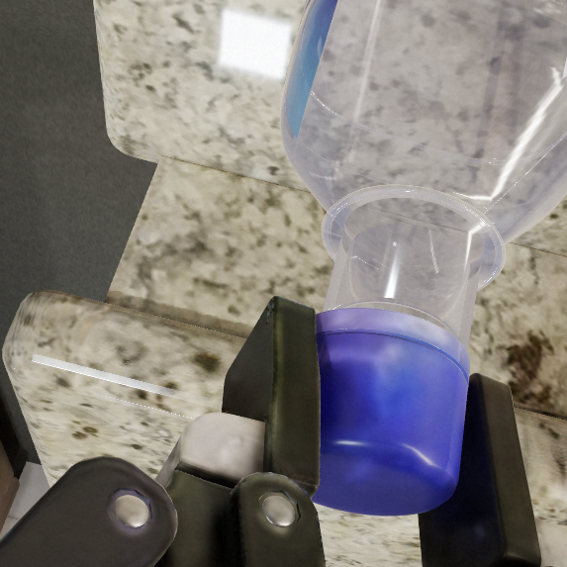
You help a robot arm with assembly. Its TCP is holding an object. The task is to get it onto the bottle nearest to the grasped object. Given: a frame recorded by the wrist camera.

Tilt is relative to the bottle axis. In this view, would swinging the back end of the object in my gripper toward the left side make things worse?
No
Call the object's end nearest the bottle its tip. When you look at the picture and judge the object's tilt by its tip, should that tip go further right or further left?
The tip should go further right.
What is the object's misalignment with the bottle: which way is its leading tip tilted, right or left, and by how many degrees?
Left, 4 degrees
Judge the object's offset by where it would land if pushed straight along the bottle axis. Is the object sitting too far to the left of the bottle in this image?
Yes
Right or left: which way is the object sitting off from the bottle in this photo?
left
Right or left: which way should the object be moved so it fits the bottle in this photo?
right
